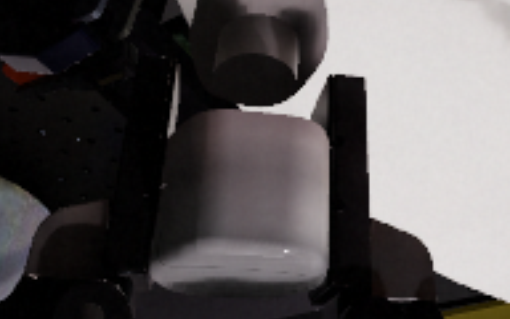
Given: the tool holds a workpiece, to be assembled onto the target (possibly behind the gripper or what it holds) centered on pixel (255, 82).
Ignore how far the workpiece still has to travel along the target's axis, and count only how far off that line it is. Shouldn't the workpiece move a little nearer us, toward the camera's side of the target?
No
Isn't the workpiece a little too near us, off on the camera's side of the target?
Yes
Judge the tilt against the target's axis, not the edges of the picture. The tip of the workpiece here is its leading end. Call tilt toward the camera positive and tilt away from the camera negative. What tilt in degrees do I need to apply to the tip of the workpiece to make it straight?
-15°
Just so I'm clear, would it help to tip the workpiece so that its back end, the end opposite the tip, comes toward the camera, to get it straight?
Yes
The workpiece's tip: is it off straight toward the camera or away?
Toward, by 15°.
